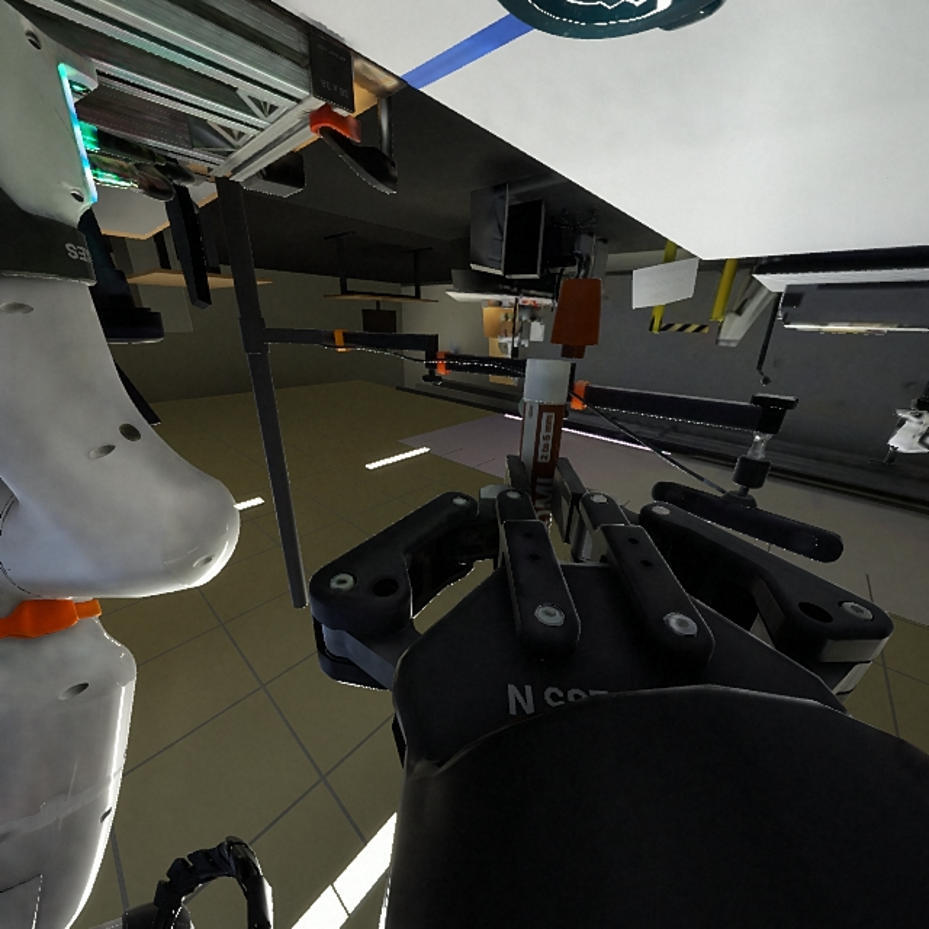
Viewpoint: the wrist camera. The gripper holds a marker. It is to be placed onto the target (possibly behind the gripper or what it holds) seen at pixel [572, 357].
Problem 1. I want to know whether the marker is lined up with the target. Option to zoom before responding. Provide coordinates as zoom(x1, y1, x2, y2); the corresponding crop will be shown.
zoom(490, 290, 640, 440)
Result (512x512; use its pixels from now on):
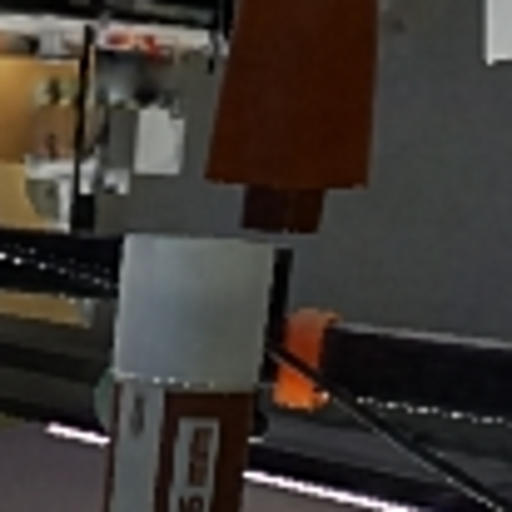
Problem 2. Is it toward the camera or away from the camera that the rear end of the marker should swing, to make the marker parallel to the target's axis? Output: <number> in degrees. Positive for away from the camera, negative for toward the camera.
5.6
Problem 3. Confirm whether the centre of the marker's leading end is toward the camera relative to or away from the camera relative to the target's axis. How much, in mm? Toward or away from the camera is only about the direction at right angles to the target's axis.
Can't tell exactly from this view: probably between 12 mm toward and 16 mm away. I'd look again from closer, or from another side.
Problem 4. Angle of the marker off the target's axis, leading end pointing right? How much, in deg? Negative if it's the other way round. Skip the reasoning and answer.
0.2
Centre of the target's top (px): (279, 229)
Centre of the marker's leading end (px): (199, 237)
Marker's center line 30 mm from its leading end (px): (172, 484)
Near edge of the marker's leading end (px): (197, 237)
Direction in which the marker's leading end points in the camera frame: [0.05, -0.96, -0.27]
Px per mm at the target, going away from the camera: 0.8
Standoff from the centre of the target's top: 1 mm
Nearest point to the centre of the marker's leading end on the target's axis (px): (277, 241)
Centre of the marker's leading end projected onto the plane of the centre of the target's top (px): (200, 225)
